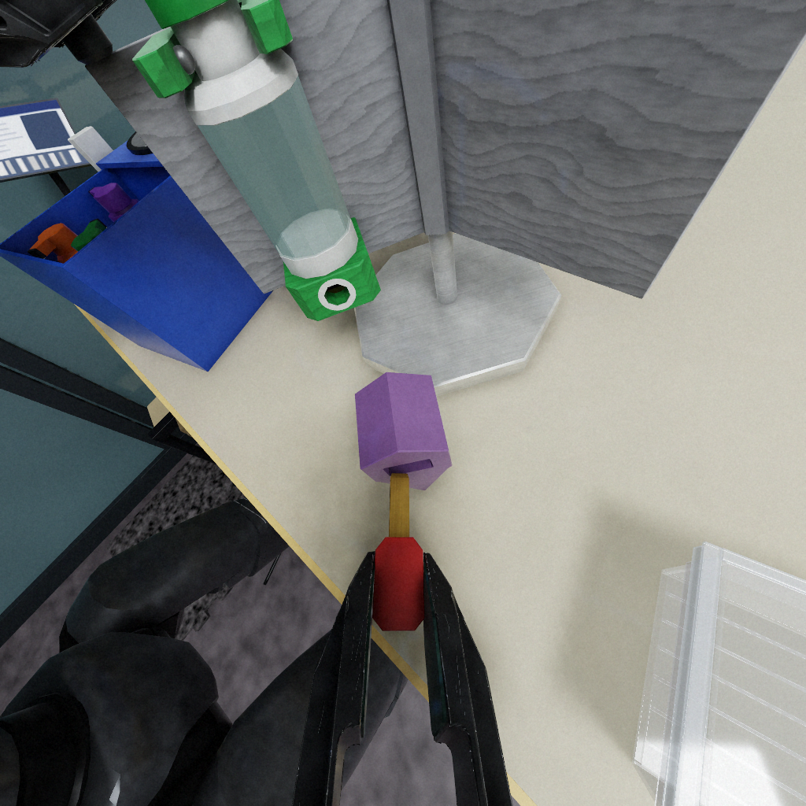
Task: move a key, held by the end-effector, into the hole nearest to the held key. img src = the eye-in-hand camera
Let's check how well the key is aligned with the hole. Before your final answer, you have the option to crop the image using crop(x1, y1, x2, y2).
crop(290, 430, 550, 690)
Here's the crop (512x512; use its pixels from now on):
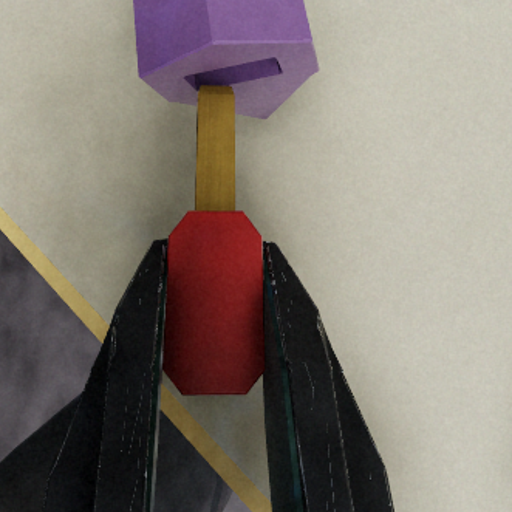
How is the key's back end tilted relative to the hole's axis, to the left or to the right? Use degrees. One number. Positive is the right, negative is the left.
-8
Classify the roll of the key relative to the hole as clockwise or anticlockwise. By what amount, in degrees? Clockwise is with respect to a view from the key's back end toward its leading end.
16° clockwise
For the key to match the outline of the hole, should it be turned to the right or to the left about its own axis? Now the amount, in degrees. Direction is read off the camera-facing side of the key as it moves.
16° left
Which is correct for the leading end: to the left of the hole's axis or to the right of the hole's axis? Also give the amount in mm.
4.9 mm left
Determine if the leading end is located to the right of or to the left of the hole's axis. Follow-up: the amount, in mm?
4.9 mm left
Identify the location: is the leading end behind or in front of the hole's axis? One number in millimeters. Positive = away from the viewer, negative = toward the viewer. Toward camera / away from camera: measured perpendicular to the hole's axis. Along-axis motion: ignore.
-0.6
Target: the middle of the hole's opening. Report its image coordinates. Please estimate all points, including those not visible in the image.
(234, 75)
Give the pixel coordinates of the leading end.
(215, 86)
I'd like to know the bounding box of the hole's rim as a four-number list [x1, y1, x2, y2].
[182, 56, 283, 91]
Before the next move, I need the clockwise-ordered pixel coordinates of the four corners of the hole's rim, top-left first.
(182, 76), (275, 56), (283, 73), (196, 91)
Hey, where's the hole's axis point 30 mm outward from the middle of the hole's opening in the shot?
(254, 204)
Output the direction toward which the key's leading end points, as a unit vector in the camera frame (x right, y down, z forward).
[0.00, -0.87, 0.50]
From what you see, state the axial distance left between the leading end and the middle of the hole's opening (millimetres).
2.2
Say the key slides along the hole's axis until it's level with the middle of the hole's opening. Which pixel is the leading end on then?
(214, 77)
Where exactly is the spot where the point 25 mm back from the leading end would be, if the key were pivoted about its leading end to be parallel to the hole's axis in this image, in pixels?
(231, 194)
